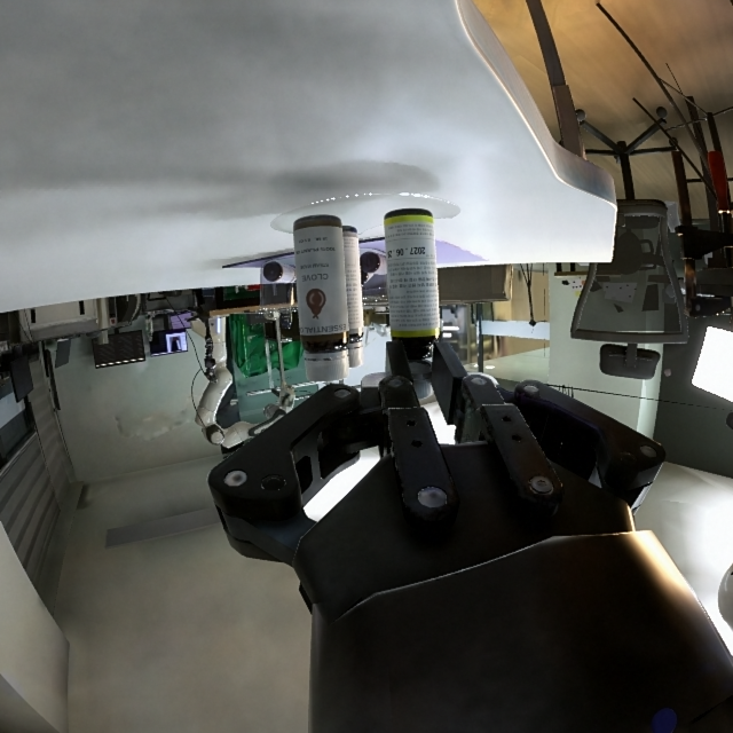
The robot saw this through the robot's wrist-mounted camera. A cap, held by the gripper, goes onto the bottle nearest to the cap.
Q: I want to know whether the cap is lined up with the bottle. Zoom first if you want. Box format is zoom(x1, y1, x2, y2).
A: zoom(360, 310, 480, 430)
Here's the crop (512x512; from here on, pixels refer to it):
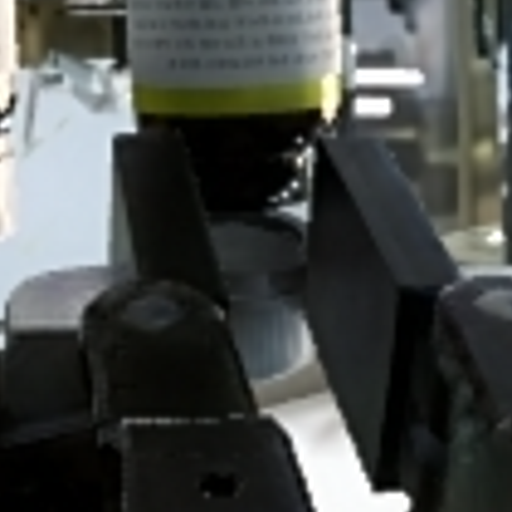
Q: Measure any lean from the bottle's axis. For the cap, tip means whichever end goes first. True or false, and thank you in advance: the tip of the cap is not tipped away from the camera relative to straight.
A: True
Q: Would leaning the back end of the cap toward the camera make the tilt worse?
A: No
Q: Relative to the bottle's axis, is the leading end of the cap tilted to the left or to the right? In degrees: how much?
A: right, 5°
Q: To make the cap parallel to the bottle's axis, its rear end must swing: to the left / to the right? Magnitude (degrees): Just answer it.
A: right, 5°
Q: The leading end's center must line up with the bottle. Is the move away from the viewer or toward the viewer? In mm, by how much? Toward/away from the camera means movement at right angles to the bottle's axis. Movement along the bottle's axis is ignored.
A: Can't tell exactly from this view: probably between 7.0 mm toward and 7.0 mm away. I'd look again from closer, or from another side.
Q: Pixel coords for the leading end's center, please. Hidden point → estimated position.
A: (232, 234)
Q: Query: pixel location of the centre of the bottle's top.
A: (240, 199)
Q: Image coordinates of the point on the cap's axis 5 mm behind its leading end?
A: (229, 275)
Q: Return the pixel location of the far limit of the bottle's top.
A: (239, 188)
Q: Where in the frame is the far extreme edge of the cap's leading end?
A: (232, 201)
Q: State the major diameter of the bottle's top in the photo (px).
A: 140 px
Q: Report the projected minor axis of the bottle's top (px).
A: 24 px
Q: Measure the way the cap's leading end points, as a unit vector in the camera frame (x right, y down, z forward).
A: [0.01, -0.93, -0.38]
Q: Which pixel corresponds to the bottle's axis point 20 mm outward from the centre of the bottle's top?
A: (246, 370)
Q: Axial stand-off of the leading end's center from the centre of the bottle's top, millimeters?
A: 3.8 mm
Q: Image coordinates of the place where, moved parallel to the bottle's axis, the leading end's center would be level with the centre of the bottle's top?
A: (230, 201)
